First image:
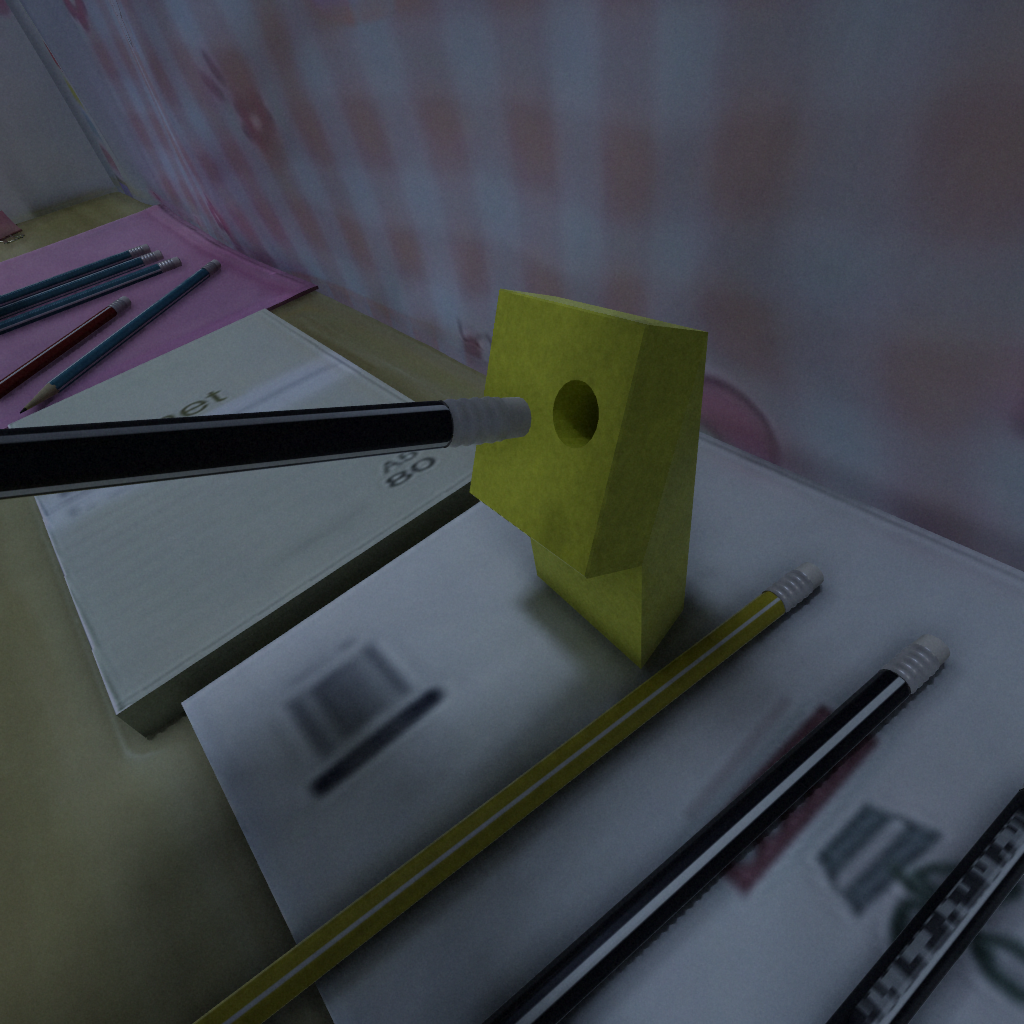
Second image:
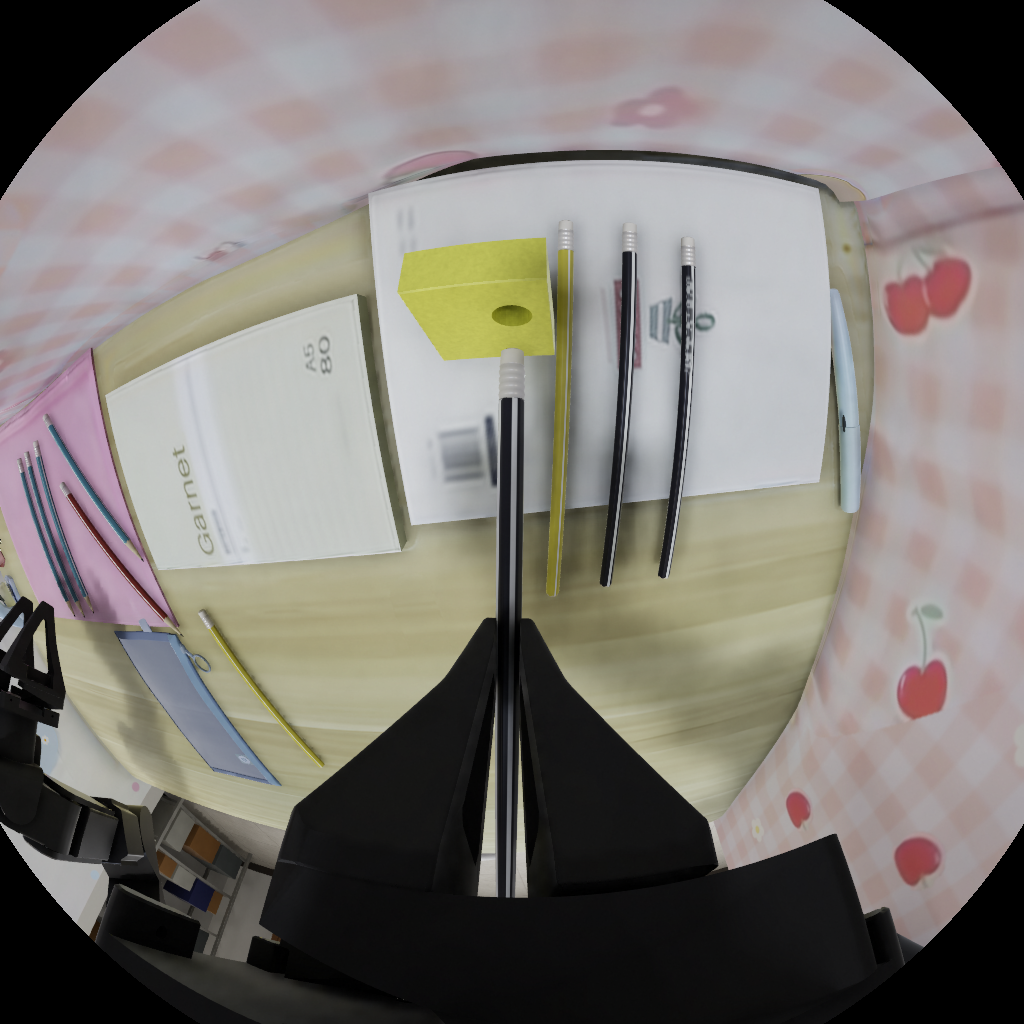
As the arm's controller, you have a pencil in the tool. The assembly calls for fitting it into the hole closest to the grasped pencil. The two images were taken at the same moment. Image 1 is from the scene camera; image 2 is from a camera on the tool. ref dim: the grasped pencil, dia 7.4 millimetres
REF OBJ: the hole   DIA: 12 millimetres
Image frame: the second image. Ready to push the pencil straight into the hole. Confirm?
Not yet. Tilt the pencil's back end 4° towards the camera, pivoting on its leading end. Then push it straight in.
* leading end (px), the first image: (522, 417)
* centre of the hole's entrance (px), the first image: (574, 414)
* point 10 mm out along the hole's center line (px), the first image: (530, 414)
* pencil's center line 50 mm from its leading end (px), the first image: (184, 447)
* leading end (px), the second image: (512, 351)
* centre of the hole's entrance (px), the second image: (511, 316)
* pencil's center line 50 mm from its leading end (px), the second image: (509, 527)
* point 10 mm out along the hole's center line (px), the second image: (511, 344)
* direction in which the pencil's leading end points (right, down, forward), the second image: [0.01, -1.00, 0.03]
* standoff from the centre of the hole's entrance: 11.9 mm
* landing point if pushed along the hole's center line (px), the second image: (513, 316)
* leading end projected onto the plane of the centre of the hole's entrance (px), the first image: (575, 416)

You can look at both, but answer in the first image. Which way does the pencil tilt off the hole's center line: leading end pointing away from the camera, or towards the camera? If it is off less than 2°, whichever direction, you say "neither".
neither

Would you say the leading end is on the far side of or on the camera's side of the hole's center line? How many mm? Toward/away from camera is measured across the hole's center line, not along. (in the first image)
camera's side, 0.2 mm
